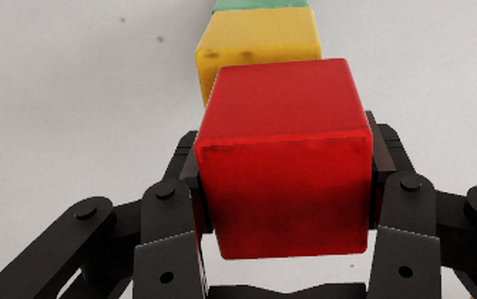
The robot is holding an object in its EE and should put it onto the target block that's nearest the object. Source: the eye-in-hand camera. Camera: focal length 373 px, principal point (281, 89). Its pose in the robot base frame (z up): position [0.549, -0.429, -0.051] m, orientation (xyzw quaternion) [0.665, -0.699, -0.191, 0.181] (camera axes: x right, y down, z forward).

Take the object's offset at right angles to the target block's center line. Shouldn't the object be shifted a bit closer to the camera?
Yes
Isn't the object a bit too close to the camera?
No
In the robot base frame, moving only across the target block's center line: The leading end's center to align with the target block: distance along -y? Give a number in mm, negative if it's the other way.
-9.8
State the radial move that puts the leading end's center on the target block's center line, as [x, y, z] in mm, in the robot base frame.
[3.7, 9.8, 0.0]
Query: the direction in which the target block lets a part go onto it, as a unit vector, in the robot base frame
[0.00, 0.00, -1.00]
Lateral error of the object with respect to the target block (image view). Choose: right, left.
Right
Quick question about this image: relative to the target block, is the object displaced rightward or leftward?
It's displaced rightward.
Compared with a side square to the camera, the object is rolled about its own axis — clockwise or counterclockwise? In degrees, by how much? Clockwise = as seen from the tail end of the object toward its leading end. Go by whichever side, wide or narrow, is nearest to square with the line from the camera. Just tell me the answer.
Counterclockwise, 3.7°
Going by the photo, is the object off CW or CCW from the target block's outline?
It's off 1.9° CCW.
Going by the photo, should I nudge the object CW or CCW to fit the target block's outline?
Nudge it 1.9° CW.
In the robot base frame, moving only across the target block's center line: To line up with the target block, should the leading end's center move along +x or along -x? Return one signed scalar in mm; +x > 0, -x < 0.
3.7
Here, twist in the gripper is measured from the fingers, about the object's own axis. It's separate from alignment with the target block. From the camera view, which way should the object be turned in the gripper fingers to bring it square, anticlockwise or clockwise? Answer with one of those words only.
clockwise
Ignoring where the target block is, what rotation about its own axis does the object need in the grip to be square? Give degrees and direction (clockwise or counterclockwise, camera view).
1.8° clockwise
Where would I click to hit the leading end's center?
(287, 114)
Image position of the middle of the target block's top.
(261, 104)
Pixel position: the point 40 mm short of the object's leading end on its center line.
(288, 188)
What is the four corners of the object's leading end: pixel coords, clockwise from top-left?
(218, 64), (346, 55), (346, 156), (237, 163)
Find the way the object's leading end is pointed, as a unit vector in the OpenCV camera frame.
[0.01, -0.50, 0.86]
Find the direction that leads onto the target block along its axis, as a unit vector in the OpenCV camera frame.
[0.00, -0.51, 0.86]
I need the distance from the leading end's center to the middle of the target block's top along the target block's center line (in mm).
2.2 mm
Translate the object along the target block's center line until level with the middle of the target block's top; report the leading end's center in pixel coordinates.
(287, 110)
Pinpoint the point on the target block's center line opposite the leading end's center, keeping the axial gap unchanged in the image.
(261, 107)
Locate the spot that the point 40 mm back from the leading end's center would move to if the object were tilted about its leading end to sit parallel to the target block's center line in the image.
(288, 189)
